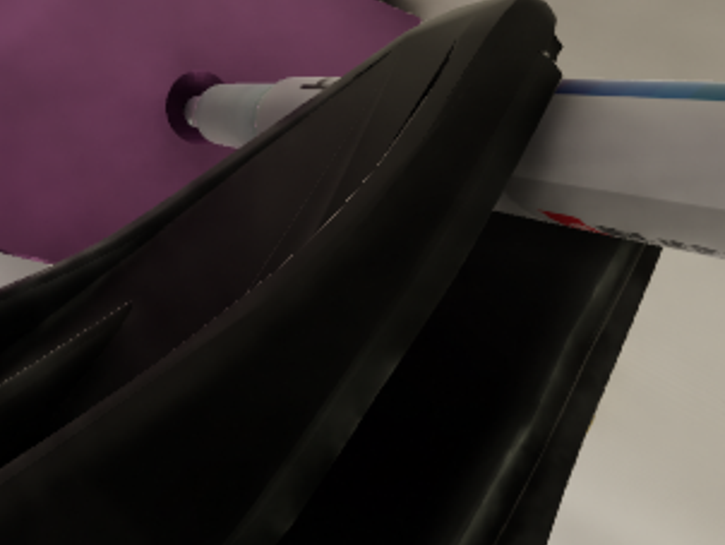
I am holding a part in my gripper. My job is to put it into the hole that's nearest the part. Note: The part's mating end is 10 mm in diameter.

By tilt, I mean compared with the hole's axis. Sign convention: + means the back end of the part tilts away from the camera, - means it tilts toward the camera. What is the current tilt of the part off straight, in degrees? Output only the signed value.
-4

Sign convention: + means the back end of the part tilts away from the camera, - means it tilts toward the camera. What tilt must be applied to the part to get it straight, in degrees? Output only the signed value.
+4

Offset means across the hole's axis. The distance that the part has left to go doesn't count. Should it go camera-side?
No.

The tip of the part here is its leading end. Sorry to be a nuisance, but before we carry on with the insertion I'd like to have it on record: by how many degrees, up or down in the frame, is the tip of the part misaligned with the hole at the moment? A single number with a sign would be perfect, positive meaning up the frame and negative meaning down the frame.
+3°

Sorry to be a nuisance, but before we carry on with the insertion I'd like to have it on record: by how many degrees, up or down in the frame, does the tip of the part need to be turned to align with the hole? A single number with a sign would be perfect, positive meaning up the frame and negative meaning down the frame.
-3°

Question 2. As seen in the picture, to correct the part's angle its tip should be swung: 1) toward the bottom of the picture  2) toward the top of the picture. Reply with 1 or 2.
1
